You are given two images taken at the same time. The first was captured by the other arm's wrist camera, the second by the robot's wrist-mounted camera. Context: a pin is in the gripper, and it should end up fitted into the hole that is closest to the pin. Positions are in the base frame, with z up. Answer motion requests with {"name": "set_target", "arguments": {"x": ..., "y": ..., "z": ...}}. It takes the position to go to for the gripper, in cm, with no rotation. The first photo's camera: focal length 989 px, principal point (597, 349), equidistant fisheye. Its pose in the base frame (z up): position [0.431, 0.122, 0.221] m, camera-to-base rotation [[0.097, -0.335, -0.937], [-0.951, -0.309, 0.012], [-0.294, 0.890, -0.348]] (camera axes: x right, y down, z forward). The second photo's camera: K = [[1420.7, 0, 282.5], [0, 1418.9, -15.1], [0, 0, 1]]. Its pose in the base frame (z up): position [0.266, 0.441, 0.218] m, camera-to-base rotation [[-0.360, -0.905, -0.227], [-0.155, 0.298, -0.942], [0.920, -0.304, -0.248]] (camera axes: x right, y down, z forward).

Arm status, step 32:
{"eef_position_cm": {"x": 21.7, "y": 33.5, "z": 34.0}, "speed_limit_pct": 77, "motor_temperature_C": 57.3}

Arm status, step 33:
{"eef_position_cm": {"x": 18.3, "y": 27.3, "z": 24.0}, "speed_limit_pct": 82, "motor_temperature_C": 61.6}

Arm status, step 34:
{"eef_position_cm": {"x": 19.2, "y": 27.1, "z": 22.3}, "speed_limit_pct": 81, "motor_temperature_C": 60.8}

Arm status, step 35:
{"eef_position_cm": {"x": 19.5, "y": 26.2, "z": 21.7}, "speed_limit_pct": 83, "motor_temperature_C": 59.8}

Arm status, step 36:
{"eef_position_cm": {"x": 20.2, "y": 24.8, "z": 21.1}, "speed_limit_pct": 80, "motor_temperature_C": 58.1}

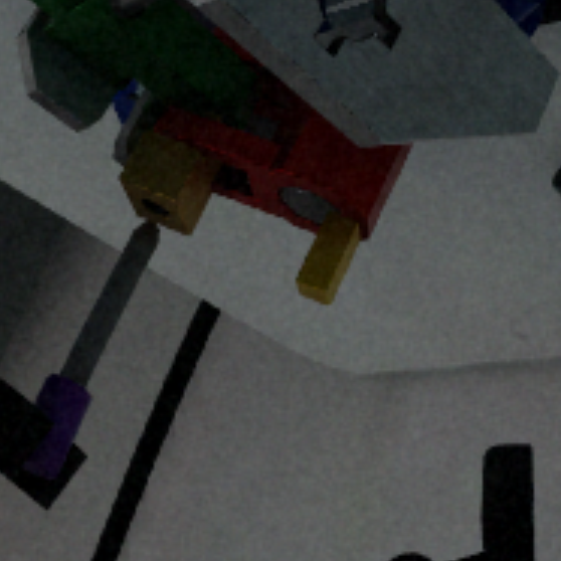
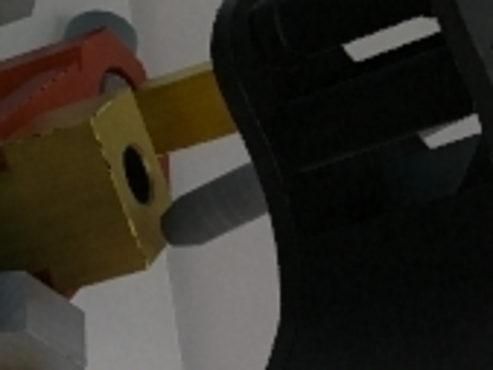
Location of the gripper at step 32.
{"x": 21.7, "y": 33.5, "z": 34.0}
